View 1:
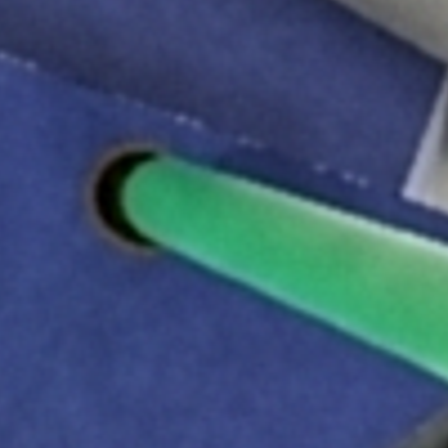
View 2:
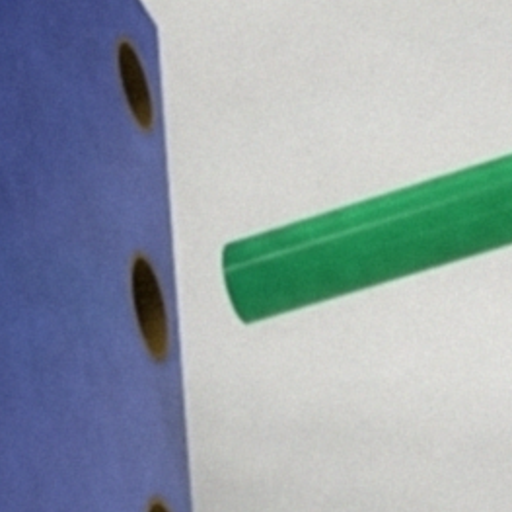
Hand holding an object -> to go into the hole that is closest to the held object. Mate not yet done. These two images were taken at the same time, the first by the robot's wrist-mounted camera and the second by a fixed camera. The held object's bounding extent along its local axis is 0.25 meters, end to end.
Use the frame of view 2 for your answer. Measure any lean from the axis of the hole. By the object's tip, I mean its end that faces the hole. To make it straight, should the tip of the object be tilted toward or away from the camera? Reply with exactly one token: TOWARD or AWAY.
TOWARD
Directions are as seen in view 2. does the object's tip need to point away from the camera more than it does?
no
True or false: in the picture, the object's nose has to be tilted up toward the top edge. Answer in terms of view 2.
True
